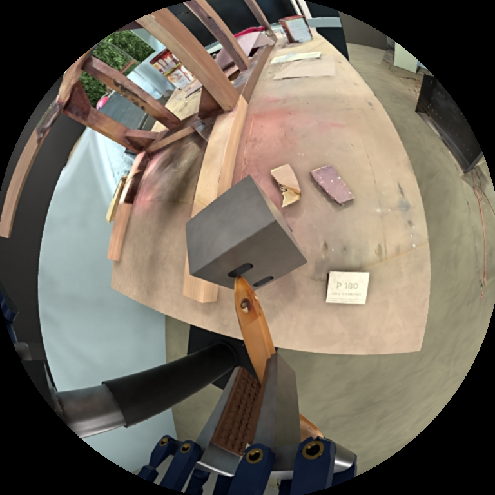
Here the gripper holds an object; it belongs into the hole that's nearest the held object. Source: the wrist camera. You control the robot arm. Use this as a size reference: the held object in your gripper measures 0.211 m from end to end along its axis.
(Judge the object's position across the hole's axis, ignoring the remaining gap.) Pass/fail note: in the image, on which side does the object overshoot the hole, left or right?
Left
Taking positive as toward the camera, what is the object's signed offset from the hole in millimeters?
-5.1 mm
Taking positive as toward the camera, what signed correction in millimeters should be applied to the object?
+5.1 mm
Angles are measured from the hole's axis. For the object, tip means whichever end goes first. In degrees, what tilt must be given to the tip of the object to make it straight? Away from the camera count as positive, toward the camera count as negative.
-13°
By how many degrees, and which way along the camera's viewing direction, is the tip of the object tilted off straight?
13° away from the camera
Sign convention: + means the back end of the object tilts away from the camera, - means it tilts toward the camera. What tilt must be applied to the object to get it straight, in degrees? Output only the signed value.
+13
